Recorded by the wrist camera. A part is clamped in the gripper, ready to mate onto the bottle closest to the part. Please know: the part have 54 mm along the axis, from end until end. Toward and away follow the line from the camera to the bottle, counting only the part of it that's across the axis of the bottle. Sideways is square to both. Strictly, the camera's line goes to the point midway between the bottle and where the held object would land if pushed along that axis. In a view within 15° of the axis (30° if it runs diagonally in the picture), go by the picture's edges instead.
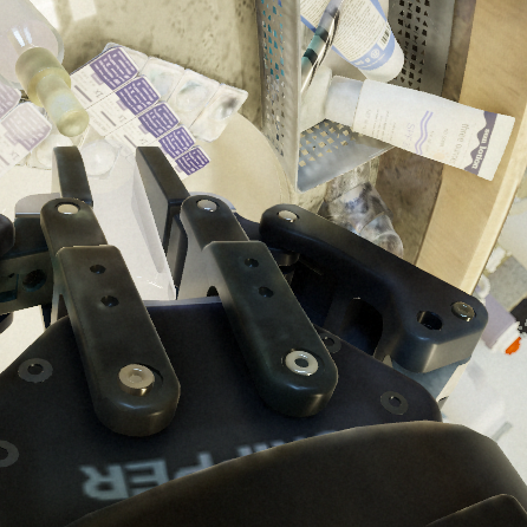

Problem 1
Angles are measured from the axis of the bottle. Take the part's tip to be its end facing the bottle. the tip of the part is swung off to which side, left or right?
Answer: right

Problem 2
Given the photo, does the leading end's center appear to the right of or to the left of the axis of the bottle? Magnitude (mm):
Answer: Left, 0.5 mm

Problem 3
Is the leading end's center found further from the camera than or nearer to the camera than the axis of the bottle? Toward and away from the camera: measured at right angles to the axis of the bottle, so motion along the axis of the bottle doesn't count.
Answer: Nearer

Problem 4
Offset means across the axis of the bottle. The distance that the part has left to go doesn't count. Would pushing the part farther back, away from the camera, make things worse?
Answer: No
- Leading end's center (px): (101, 167)
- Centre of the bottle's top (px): (74, 124)
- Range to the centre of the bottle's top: 20.0 cm
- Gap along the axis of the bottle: 29.9 mm
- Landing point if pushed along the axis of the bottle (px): (69, 119)
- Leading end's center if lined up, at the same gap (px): (106, 171)
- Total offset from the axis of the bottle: 2.8 mm
